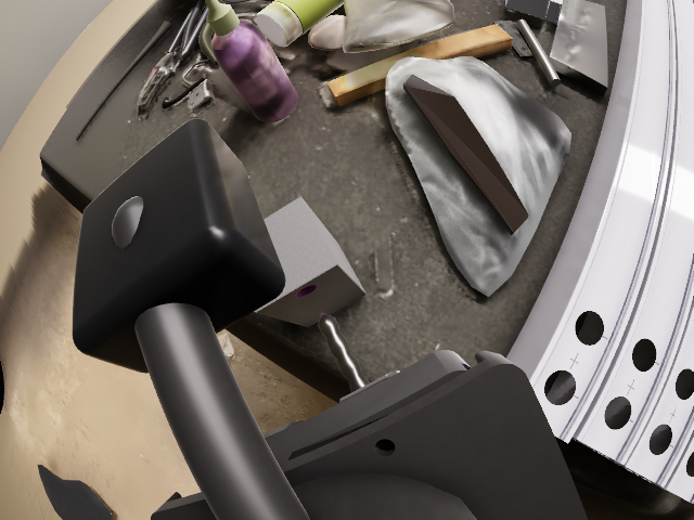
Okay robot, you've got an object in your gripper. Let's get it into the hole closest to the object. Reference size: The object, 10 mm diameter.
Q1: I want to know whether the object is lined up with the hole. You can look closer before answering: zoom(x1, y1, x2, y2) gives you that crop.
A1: zoom(260, 260, 380, 380)
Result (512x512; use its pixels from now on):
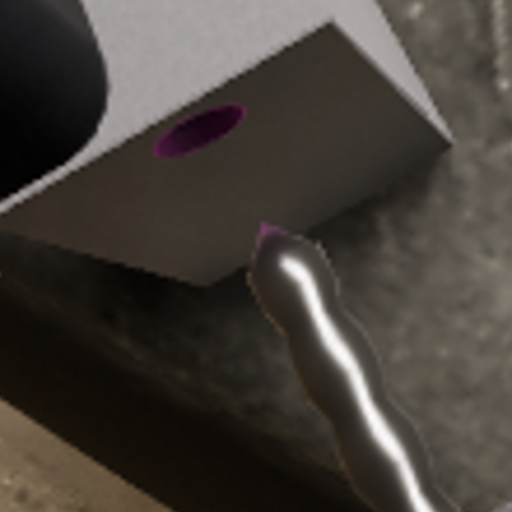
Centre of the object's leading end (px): [262, 222]
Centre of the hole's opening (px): [199, 131]
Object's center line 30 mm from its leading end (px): [376, 440]
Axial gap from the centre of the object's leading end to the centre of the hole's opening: 13.9 mm
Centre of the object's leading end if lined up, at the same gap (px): [248, 228]
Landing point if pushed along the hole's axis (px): [213, 125]

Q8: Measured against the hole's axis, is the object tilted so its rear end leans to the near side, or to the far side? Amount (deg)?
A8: Near side, 1°

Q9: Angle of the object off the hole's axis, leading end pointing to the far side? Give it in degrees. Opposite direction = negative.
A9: 1
